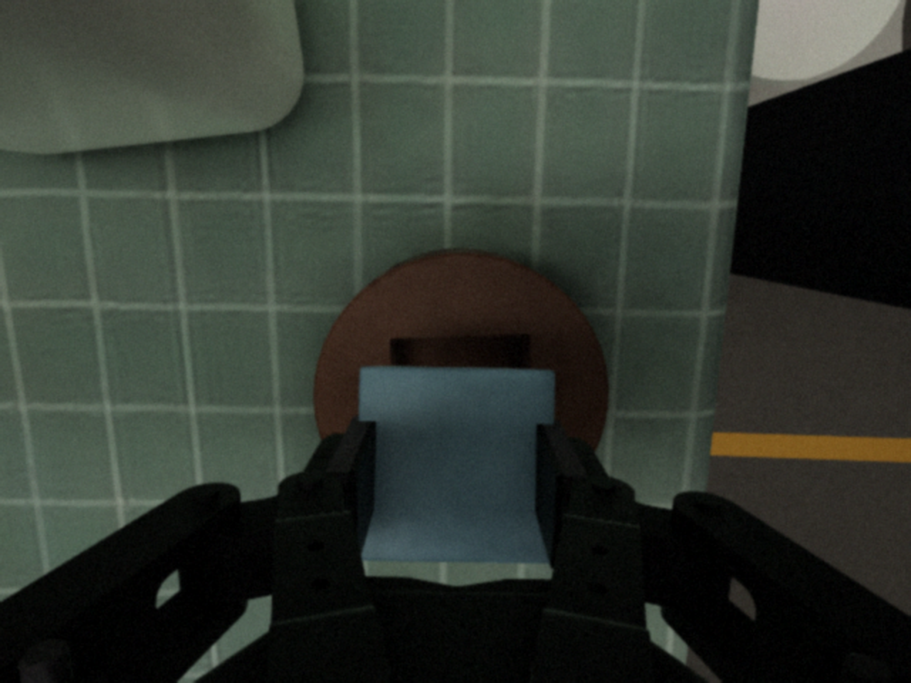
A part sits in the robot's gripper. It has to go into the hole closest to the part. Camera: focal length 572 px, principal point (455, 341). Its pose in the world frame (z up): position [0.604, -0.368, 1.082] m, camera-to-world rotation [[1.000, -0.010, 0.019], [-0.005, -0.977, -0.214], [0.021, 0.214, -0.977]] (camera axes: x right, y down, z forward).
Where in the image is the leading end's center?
(454, 439)
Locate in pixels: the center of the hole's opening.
(461, 402)
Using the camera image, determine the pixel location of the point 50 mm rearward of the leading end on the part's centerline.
(455, 464)
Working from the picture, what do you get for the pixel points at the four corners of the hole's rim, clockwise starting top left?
(389, 338), (530, 333), (530, 462), (396, 467)
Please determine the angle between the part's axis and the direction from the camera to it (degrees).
7°
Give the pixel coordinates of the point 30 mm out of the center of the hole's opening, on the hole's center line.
(464, 429)
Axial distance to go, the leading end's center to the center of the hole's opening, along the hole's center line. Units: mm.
32.7 mm
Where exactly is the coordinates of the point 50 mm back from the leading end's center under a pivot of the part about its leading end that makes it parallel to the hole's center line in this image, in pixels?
(457, 511)
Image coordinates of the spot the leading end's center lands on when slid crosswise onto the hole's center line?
(464, 432)
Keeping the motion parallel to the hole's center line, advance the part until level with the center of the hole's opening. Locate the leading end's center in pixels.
(452, 408)
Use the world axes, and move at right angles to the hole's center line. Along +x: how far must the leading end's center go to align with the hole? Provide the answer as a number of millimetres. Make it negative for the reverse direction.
3.7
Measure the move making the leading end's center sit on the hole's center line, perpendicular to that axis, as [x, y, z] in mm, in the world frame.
[3.7, 2.7, 0.0]
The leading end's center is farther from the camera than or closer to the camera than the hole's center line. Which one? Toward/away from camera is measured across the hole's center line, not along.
Farther
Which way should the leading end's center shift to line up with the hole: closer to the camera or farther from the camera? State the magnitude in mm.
Closer, 2.4 mm
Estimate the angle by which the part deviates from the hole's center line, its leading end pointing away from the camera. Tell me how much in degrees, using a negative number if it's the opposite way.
15
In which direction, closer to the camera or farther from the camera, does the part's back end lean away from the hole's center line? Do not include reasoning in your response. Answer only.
Closer
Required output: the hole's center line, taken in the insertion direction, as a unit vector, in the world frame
[0.00, 0.00, -1.00]
